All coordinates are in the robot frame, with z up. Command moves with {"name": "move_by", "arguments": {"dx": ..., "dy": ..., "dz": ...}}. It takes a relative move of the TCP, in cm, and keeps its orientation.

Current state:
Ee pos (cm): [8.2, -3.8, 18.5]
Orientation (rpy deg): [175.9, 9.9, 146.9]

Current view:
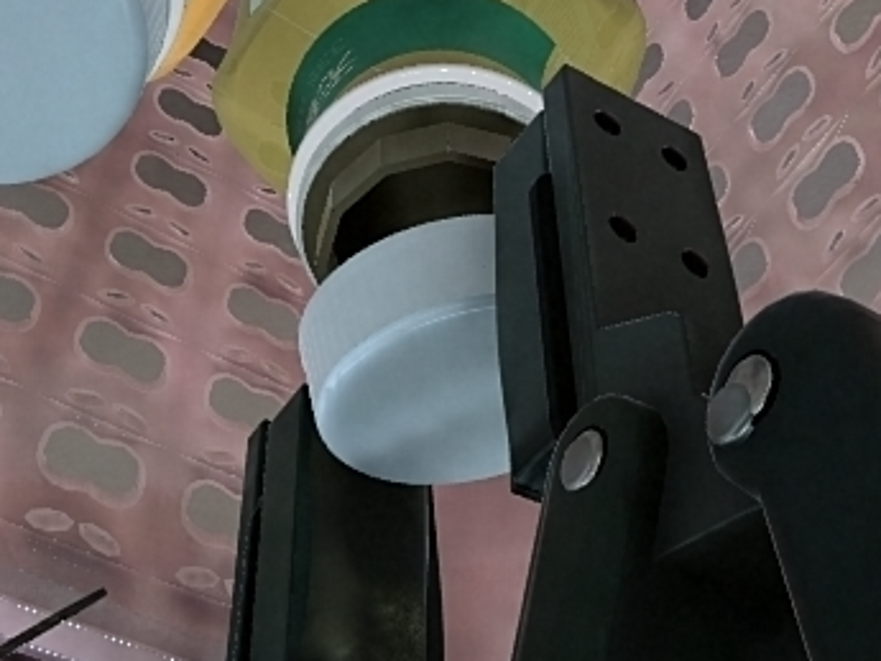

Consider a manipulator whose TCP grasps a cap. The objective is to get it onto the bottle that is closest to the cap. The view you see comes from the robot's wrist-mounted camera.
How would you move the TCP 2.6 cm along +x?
{"name": "move_by", "arguments": {"dx": 2.6, "dy": 0.0, "dz": 0.0}}

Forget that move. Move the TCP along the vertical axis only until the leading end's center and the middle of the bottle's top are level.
{"name": "move_by", "arguments": {"dx": 0.0, "dy": 0.0, "dz": -0.9}}
